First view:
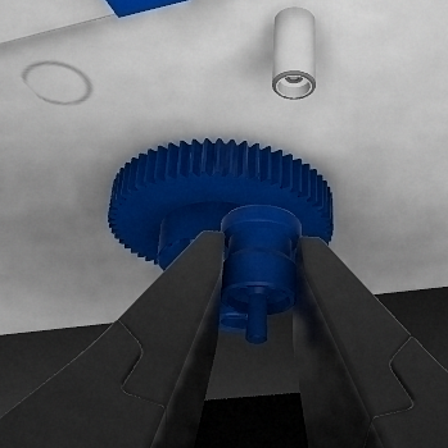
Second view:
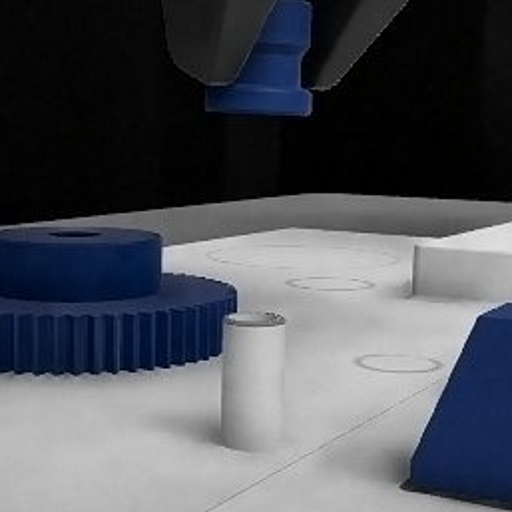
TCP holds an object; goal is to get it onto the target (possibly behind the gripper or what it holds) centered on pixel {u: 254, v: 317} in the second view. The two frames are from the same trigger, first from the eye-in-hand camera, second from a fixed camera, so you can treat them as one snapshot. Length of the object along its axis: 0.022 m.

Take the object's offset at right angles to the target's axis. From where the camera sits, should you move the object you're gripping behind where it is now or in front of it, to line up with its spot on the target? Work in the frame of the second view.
In front
